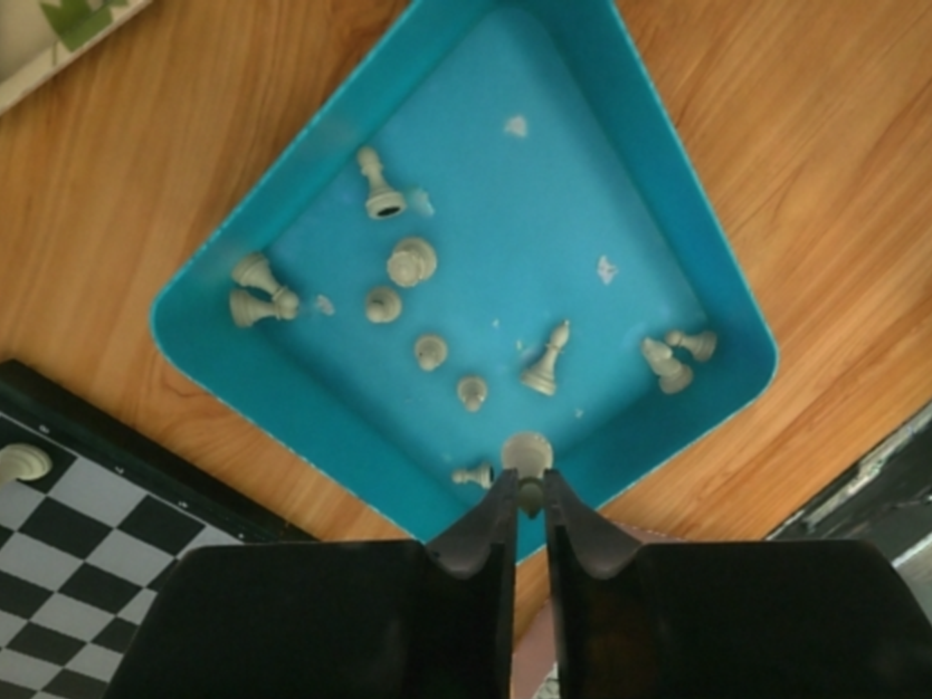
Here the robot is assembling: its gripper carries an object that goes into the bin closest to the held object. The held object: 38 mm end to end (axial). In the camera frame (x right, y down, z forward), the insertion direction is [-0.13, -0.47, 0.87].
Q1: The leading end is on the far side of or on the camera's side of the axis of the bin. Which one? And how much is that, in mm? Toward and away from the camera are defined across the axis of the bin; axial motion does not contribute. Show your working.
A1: Leading end at [526, 452], bin at [502, 356]
Gap along the axis ≈ 17.0 mm
Pushed straight in, it lands at [521, 432]
Its miss has a component of 78.5 px away from the camera
Scale that way ≈ 2.25 px/mm
Offset = 78.5 / 2.25 = 34.9 mm
So: far side, 34.9 mm

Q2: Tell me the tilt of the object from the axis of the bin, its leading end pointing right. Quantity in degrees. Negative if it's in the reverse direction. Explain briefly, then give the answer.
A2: Leading end at [526, 452]
30 mm back along its center line: [531, 501]
If it were straight, that would be at [537, 499]
The difference has a component of 6.5 px left
At about 3.02 px/mm, that's 6.5 / 3.02 = 2.2 mm
Its back end leans asin(2.2 / 30) = 4° that way, so its leading end points right
So: 4
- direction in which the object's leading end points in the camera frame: [-0.06, -0.50, 0.86]
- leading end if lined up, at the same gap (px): [505, 371]
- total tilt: 4 deg
